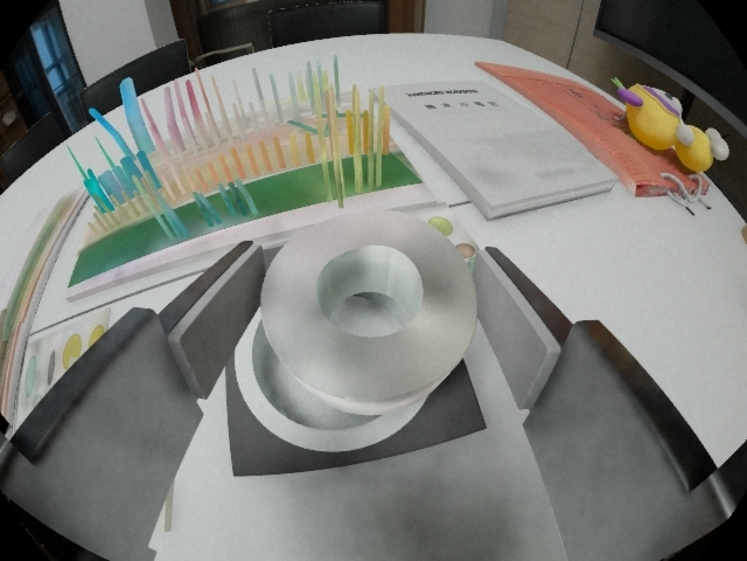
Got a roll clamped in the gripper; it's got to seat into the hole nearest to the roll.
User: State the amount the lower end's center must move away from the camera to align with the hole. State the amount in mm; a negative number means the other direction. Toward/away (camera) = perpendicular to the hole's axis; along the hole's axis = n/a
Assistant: -1.3
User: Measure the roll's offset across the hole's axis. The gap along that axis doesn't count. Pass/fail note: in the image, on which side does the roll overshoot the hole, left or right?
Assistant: Right
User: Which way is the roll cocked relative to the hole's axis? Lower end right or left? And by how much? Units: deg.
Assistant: left, 1°
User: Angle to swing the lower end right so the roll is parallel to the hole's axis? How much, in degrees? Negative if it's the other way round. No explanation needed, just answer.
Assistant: 1
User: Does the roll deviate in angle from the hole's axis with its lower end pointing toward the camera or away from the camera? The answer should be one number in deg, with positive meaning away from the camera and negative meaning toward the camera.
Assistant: 1
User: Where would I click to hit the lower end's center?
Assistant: [370, 327]
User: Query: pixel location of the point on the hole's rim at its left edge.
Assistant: [251, 359]
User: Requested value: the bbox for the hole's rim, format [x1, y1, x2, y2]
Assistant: [252, 274, 417, 430]
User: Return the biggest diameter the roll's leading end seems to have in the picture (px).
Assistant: 172 px
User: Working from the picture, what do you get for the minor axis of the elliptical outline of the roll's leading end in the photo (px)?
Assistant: 157 px
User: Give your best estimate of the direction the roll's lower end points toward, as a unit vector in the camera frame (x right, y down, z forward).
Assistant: [-0.01, 0.55, 0.84]
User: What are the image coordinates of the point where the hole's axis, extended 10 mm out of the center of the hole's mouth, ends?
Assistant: [328, 334]
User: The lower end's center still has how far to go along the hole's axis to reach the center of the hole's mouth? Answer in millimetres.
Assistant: 5.7 mm
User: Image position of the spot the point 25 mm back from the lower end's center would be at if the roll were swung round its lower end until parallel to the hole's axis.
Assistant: [368, 293]
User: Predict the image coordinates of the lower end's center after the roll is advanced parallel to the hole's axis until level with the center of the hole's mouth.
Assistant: [370, 333]
